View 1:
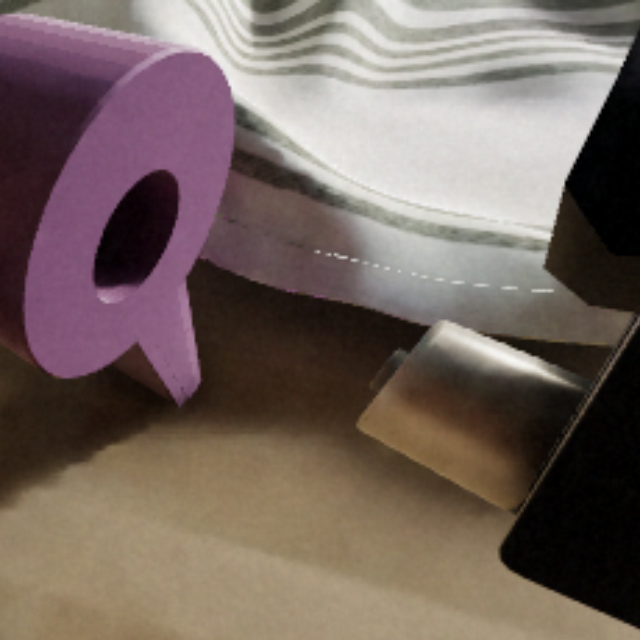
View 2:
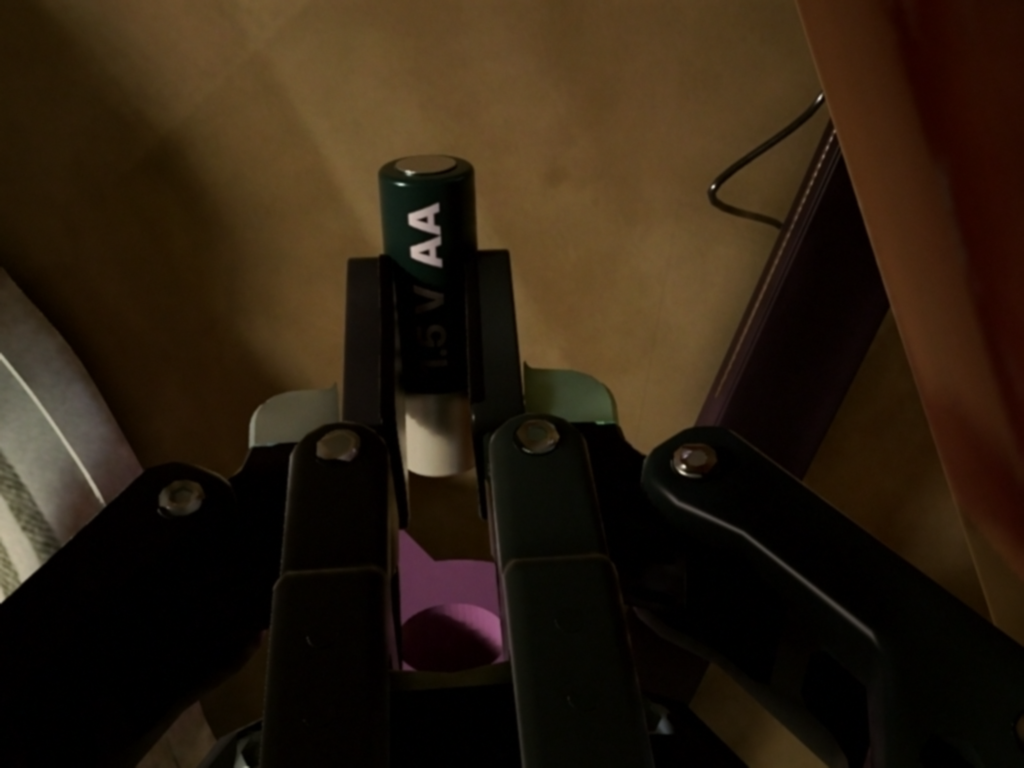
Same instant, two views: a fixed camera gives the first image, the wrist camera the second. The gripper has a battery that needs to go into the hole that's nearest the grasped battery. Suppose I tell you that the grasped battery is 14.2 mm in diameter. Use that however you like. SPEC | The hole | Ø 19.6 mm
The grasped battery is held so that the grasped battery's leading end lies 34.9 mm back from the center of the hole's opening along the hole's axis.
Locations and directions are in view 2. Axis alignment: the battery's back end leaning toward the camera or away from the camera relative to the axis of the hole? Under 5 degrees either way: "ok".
ok
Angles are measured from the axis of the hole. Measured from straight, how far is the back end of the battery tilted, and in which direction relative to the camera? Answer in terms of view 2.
2°, away from the camera
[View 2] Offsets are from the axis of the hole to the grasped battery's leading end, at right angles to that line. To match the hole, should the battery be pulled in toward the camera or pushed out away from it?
Pulled in
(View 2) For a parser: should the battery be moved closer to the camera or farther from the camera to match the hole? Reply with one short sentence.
It should be moved closer to the camera.
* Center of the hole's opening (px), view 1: (137, 240)
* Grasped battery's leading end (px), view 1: (382, 368)
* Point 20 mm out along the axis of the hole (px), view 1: (266, 298)
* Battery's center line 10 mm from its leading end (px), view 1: (482, 416)
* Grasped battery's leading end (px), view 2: (443, 463)
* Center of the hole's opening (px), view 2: (451, 638)
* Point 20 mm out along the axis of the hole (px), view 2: (446, 545)
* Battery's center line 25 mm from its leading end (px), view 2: (434, 323)
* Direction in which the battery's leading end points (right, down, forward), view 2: [0.02, 0.89, 0.45]
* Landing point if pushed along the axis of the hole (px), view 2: (452, 630)
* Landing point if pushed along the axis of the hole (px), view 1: (135, 253)
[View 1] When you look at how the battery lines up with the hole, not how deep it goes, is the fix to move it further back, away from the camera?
No
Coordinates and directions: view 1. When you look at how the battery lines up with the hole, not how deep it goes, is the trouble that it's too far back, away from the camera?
Yes
